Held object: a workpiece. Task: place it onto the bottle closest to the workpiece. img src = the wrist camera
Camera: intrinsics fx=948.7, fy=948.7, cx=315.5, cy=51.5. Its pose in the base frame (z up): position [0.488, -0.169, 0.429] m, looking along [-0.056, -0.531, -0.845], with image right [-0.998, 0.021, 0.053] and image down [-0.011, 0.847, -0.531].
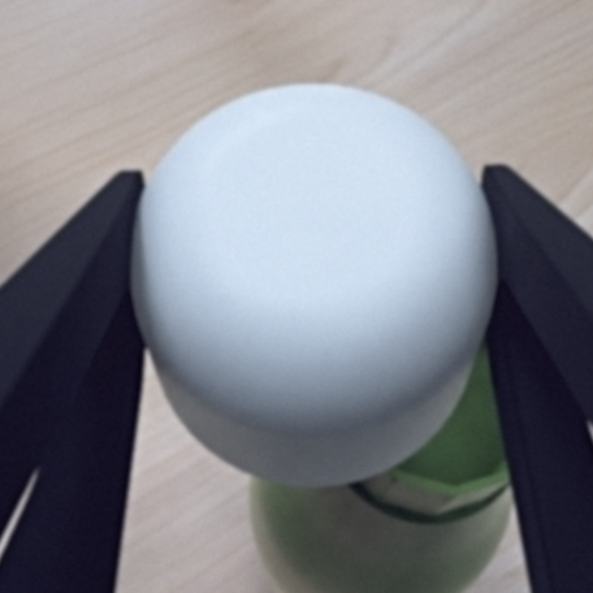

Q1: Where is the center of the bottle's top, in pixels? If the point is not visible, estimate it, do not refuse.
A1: (445, 372)

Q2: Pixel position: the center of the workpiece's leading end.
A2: (312, 315)

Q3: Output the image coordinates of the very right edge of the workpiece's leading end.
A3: (474, 315)

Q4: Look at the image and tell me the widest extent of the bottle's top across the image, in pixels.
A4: 237 px

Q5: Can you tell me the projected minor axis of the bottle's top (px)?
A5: 214 px

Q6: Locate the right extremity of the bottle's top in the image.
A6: (556, 373)

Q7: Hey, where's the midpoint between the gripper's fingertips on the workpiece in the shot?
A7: (313, 204)

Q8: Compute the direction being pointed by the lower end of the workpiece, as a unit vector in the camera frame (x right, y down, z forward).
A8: [-0.02, 0.63, 0.78]

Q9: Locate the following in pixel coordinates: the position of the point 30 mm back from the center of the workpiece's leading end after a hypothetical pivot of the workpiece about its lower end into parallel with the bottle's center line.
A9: (327, 232)

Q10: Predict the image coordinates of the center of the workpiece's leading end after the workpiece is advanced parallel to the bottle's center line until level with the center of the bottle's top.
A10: (302, 377)

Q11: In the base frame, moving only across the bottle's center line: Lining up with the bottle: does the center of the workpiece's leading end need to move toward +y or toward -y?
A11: -y

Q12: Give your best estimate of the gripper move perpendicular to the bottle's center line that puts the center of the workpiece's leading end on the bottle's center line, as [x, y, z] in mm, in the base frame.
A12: [-23.9, -0.7, 0.0]

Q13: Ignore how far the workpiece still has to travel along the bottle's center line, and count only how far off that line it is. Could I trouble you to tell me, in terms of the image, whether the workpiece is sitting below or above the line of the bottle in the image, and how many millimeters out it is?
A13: Below, 1.2 mm

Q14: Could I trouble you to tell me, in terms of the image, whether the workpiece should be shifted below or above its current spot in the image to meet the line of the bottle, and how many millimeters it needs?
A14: Above, 1.2 mm

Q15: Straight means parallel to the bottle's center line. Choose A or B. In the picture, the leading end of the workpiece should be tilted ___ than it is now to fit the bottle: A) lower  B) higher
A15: B

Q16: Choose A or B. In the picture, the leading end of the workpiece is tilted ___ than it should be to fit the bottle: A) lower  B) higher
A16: A

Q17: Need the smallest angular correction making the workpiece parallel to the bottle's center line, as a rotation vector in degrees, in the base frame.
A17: [-7, -2, 0]

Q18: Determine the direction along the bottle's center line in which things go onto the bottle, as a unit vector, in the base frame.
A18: [0.00, 0.00, -1.00]

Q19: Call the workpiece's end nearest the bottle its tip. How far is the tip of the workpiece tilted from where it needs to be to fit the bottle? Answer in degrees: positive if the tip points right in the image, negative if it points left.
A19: +2°

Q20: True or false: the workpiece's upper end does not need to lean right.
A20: false

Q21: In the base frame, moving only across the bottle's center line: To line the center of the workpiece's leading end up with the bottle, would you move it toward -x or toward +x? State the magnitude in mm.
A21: -x, 23.9 mm
